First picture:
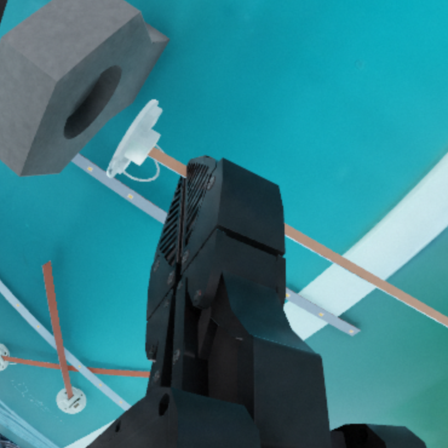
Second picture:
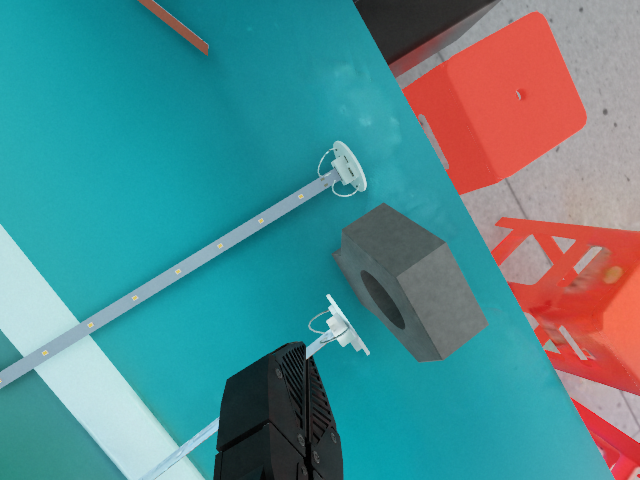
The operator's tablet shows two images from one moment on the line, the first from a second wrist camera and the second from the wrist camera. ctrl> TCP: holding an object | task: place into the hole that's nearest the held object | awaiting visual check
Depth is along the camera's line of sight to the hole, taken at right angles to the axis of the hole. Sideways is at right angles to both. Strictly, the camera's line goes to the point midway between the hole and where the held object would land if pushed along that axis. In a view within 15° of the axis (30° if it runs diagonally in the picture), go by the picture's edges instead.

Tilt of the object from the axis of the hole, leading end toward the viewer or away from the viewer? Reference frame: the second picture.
Toward
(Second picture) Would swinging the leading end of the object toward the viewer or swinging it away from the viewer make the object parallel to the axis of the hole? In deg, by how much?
6° away
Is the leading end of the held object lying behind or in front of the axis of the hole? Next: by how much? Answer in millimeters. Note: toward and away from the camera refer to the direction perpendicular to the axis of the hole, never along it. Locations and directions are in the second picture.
2.9 mm in front
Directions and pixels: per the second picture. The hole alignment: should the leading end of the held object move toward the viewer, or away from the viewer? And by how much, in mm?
2.9 mm away
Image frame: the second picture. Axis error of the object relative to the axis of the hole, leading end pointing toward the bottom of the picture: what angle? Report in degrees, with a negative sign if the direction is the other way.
-1
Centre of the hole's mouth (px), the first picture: [93, 102]
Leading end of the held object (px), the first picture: [130, 137]
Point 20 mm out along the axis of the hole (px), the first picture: [125, 127]
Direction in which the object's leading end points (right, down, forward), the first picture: [-0.85, -0.52, -0.04]
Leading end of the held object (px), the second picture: [349, 322]
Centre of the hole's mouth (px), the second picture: [381, 299]
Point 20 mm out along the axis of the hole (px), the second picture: [355, 318]
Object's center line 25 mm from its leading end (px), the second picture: [314, 347]
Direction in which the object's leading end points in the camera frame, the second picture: [0.82, -0.57, 0.08]
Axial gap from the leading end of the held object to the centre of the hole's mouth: 25.1 mm
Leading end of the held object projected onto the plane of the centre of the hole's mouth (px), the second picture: [382, 298]
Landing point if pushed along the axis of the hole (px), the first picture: [89, 106]
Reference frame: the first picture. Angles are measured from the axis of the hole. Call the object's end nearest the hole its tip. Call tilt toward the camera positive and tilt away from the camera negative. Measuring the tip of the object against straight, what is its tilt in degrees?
+2°
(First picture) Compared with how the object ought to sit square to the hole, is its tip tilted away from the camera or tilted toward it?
Toward it
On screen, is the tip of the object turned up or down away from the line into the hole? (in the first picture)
down
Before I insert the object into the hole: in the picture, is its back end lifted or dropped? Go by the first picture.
Lifted
